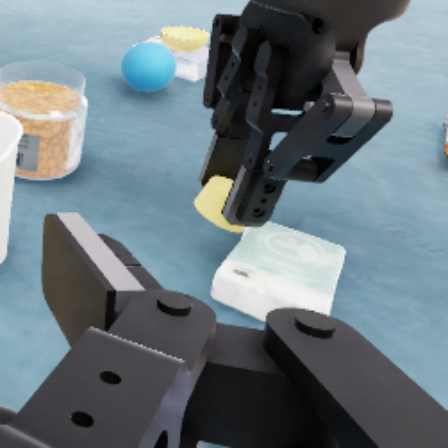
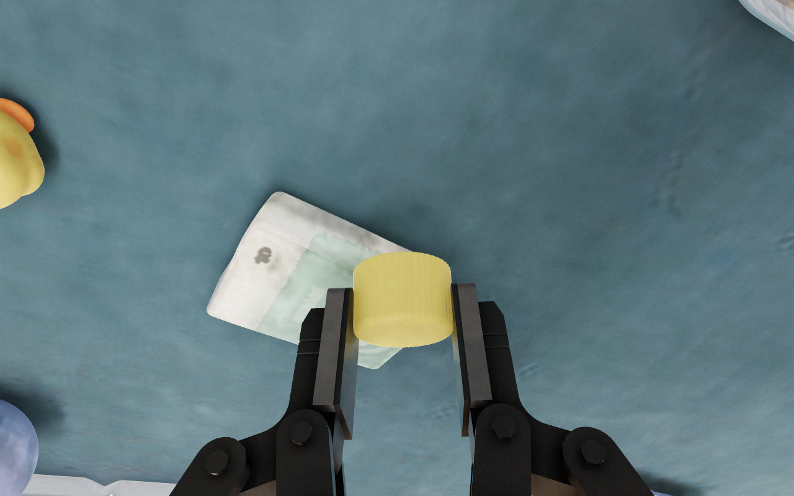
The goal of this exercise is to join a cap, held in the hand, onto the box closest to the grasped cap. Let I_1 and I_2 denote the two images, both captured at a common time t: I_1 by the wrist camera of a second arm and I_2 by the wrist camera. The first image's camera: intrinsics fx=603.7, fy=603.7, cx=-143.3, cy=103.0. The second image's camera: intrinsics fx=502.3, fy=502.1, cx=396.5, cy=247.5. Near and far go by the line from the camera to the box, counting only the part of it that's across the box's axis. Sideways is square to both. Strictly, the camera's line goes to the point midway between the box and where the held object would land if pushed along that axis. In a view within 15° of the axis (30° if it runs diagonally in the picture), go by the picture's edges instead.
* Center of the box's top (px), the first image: (284, 258)
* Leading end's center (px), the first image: (218, 215)
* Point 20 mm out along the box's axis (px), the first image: (293, 229)
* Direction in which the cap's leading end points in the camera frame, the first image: [-0.31, 0.84, 0.44]
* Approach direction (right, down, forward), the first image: [0.03, 0.91, 0.42]
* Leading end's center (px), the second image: (401, 272)
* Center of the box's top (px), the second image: (325, 311)
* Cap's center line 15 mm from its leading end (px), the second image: (403, 319)
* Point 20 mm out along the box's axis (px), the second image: (319, 358)
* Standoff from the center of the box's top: 8 mm
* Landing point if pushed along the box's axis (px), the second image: (401, 255)
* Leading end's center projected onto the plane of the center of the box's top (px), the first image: (215, 226)

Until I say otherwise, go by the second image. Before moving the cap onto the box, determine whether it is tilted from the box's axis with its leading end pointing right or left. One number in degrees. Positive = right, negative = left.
-2

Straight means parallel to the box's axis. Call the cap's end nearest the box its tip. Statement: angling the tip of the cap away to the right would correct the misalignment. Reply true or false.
true

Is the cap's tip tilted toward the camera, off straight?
Yes.

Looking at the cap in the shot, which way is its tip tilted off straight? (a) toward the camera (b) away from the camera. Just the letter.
a

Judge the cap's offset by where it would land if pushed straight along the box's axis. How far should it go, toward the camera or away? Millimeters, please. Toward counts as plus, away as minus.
-30 mm

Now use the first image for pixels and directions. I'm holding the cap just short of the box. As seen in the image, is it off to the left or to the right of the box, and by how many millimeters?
To the left, 37 mm
